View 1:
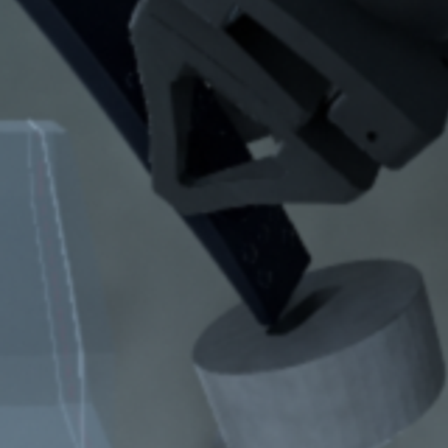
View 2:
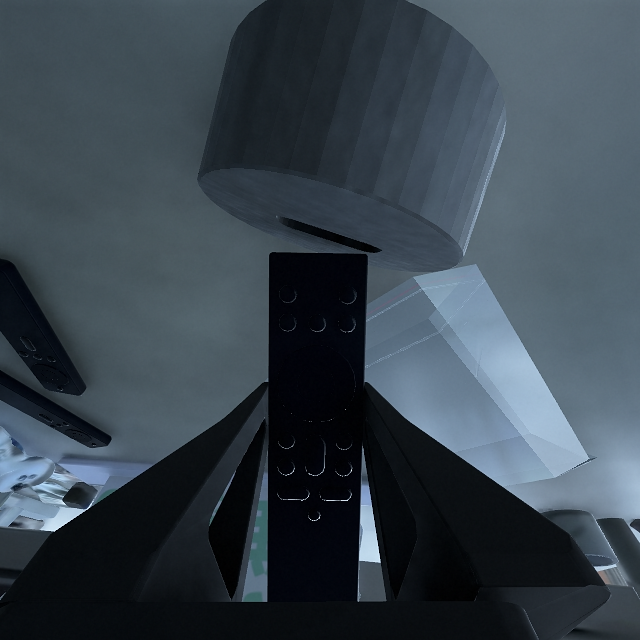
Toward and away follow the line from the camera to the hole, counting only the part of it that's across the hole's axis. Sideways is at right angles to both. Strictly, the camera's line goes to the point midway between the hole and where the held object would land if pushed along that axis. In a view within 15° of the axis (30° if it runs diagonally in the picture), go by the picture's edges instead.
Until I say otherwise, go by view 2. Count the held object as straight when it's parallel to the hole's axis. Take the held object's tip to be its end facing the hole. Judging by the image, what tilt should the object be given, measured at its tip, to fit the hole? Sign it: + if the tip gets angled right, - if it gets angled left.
15°

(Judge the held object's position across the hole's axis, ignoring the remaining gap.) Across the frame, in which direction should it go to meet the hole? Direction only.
right

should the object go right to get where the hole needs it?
yes

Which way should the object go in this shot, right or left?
It should go right.

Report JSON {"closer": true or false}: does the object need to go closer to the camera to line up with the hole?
{"closer": true}

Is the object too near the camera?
No
